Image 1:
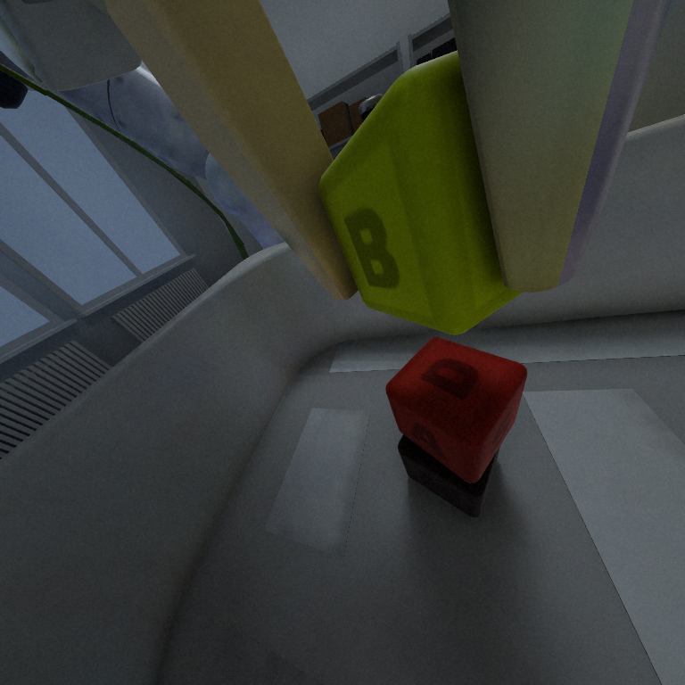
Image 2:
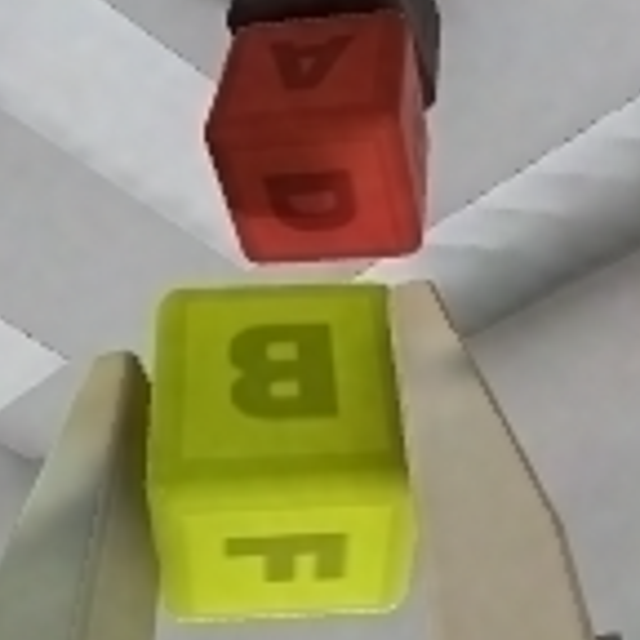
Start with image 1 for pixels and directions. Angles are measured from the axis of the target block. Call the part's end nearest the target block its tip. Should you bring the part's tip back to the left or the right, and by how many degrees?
The left, 7.7°
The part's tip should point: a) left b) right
a
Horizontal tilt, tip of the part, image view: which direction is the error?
Right
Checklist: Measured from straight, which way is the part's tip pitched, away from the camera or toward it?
The tip is pitched 7.2° toward the camera.
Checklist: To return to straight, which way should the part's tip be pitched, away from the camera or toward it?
The tip should be pitched 7.2° away from the camera.
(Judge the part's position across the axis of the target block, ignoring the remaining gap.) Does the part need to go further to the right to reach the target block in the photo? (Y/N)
N
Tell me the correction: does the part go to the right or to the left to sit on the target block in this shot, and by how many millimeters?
To the left, 1.6 millimeters
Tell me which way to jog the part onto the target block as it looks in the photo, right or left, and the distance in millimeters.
Left, 1.6 millimeters
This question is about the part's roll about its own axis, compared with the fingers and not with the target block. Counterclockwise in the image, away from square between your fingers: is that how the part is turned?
No
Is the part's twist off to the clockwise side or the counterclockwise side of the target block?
clockwise
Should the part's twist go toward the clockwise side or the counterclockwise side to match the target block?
counterclockwise
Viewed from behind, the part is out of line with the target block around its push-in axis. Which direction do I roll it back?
Counterclockwise
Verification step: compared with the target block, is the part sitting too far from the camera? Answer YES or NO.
NO
